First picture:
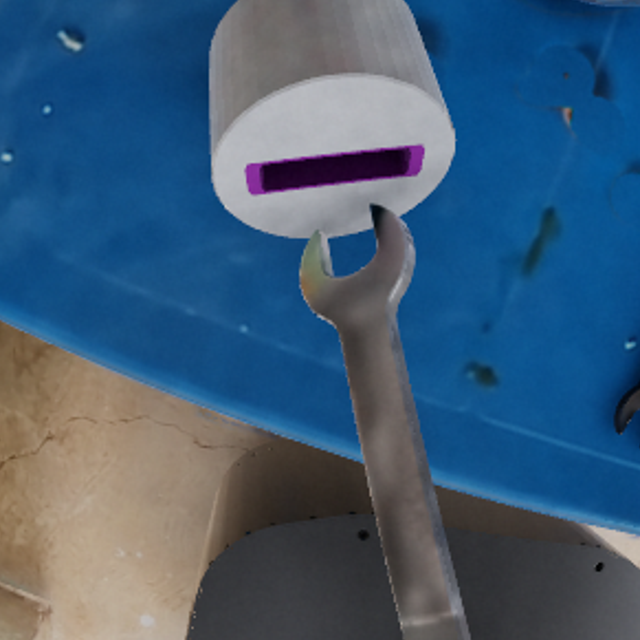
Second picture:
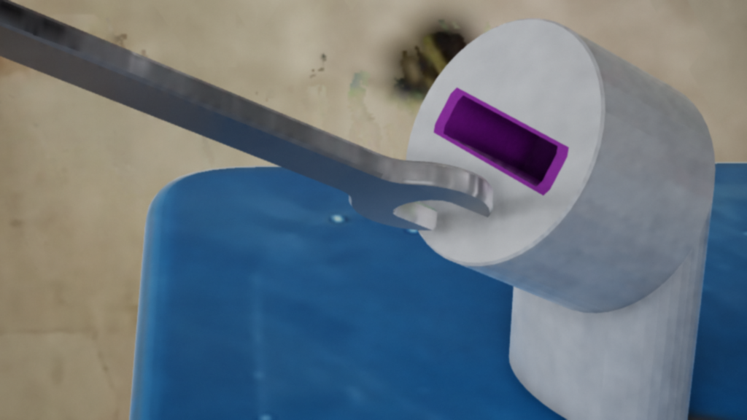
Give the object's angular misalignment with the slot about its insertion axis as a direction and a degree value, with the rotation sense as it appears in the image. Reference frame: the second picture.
anticlockwise 33 deg
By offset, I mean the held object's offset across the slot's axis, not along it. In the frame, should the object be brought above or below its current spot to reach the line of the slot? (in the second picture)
Above
